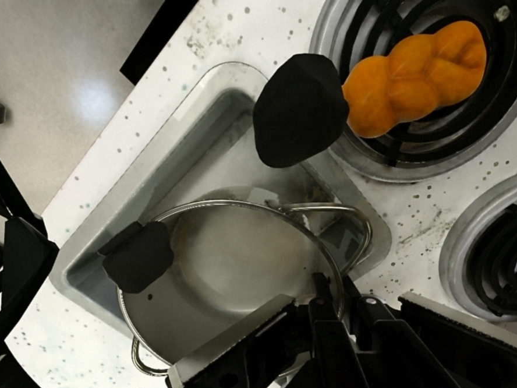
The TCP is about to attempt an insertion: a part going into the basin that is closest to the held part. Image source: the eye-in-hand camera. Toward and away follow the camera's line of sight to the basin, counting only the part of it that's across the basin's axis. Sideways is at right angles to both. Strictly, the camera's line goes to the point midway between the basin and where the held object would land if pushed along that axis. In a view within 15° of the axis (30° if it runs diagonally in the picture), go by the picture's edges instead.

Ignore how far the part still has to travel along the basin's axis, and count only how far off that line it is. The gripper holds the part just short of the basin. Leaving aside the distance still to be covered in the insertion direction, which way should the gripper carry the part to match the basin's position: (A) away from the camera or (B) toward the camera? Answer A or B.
A
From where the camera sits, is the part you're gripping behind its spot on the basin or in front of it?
In front
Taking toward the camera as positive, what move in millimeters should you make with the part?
-22 mm
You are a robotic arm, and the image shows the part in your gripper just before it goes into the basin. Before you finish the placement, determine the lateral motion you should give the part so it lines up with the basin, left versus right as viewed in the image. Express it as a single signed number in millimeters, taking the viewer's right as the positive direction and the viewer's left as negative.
-23 mm
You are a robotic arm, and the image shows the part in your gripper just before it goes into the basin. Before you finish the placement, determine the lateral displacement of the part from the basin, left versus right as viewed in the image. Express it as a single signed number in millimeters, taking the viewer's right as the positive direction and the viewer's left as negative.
+23 mm
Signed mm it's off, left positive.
-23 mm
